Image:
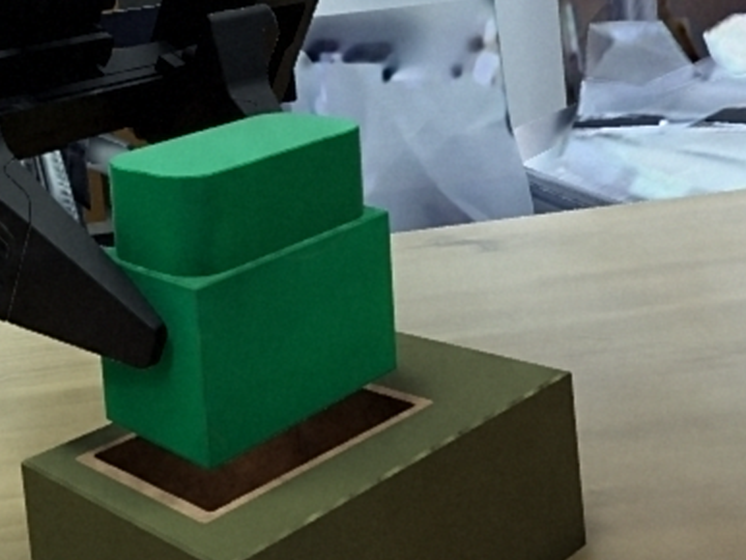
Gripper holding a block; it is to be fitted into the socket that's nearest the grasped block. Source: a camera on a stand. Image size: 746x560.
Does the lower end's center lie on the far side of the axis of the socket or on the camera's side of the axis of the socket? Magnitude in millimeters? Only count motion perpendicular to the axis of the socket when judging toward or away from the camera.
Camera's side, 0.8 mm
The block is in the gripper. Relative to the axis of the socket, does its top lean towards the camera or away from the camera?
Towards
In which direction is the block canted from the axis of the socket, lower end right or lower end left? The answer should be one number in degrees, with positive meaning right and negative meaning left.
-2
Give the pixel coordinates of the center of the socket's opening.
(257, 429)
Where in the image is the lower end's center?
(254, 392)
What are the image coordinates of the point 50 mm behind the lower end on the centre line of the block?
(239, 177)
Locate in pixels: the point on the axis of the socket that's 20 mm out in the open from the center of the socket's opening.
(248, 343)
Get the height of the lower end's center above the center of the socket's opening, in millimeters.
9.0 mm
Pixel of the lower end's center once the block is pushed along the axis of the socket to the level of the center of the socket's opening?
(258, 431)
